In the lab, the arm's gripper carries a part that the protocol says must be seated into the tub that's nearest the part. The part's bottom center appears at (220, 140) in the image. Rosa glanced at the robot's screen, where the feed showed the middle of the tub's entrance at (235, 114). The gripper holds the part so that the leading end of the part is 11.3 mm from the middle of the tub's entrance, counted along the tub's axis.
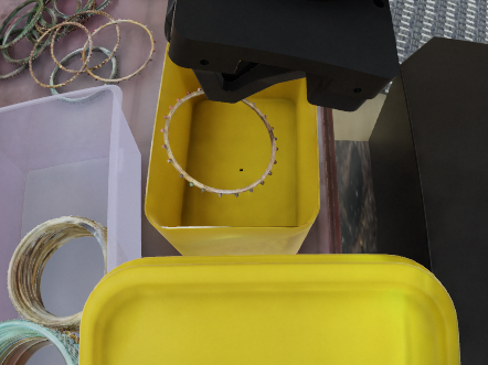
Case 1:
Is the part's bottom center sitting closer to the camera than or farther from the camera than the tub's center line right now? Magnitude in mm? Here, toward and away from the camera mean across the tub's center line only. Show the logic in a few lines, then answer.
Bottom at (220, 140), tub at (235, 114)
Gap along the axis ≈ 11.3 mm
Pushed straight in, it lands at (222, 151)
Its miss has a component of 35.3 px closer to the camera
Scale that way ≈ 1.67 px/mm
Offset = 35.3 / 1.67 = 21.1 mm
Final answer: closer, 21.1 mm

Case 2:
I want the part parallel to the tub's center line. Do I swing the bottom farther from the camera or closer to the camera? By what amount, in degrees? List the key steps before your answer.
Bottom at (220, 140)
10 mm back along its center line: (228, 131)
If it were straight, that would be at (219, 129)
The difference has a component of 1.9 px closer to the camera
At about 1.85 px/mm, that's 1.9 / 1.85 = 1.0 mm
Its upper end leans asin(1.0 / 10) = 6° that way, so its bottom points farther from the camera
Final answer: closer, 6 deg

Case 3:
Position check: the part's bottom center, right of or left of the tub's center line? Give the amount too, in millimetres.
left, 8.6 mm

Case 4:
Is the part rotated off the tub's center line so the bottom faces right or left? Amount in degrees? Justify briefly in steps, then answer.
Bottom at (220, 140)
10 mm back along its center line: (228, 131)
If it were straight, that would be at (219, 129)
The difference has a component of 8.7 px right
At about 2.23 px/mm, that's 8.7 / 2.23 = 3.9 mm
Its upper end leans asin(3.9 / 10) = 23° that way, so its bottom points left
Final answer: left, 23 deg

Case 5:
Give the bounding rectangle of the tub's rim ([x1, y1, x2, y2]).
[145, 30, 317, 229]

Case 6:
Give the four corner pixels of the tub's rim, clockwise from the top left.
(171, 30), (311, 30), (317, 229), (145, 227)

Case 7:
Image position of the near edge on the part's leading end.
(225, 198)

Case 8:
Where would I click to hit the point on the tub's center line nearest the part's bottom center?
(234, 102)
